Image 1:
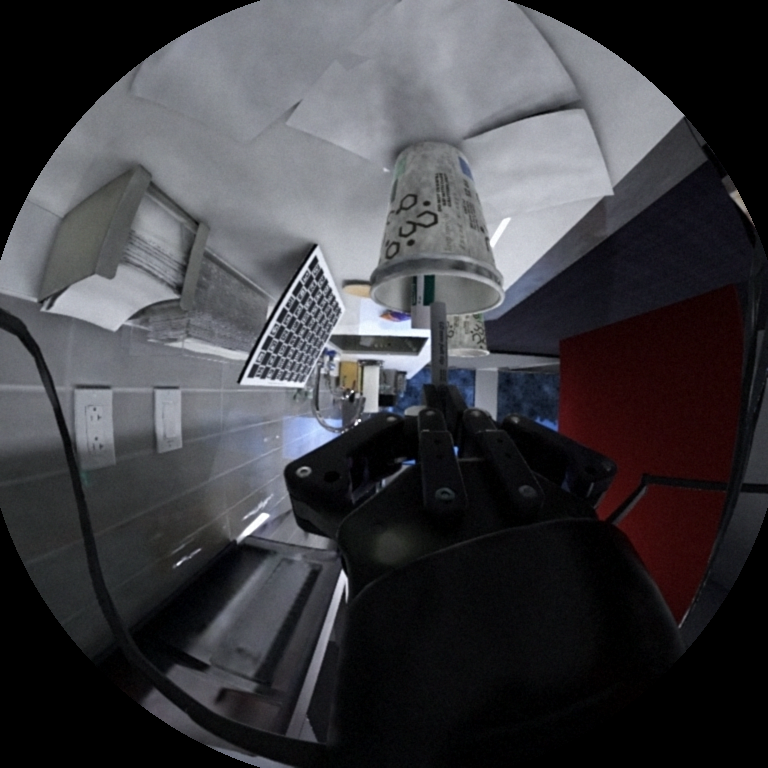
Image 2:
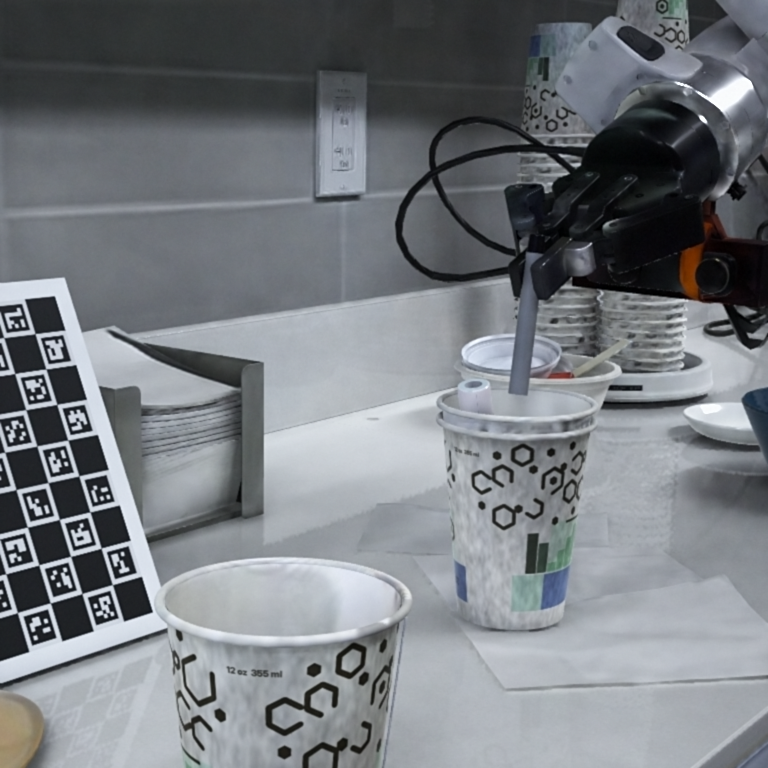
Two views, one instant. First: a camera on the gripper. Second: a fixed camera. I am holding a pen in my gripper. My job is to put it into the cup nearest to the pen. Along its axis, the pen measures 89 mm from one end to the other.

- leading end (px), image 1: (437, 305)
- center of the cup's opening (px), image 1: (437, 299)
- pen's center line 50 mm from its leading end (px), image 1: (439, 379)
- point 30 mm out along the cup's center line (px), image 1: (436, 343)
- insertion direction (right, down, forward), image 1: [0.04, -1.00, 0.02]
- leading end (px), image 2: (517, 394)
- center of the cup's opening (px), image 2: (516, 401)
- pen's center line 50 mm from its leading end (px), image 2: (528, 304)
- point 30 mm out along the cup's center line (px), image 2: (518, 348)
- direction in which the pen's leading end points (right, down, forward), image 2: [-0.12, 0.99, 0.06]
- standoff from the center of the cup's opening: 4 mm
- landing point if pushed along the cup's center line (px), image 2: (517, 401)
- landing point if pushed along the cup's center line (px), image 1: (437, 299)
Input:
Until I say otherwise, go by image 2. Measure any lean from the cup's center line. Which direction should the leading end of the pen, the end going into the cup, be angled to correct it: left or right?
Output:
right
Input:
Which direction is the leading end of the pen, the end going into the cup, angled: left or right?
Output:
left
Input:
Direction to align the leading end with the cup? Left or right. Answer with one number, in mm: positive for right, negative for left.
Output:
0
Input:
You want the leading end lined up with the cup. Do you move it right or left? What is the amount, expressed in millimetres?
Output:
0 mm
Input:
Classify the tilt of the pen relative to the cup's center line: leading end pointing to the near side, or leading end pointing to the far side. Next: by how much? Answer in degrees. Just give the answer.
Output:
near side, 7°
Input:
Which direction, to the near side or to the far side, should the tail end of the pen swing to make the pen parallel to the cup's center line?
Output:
near side
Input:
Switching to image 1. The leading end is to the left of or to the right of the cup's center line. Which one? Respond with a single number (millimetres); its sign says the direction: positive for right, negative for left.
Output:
+1
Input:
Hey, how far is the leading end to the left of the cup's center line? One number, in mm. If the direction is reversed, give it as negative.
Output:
-1
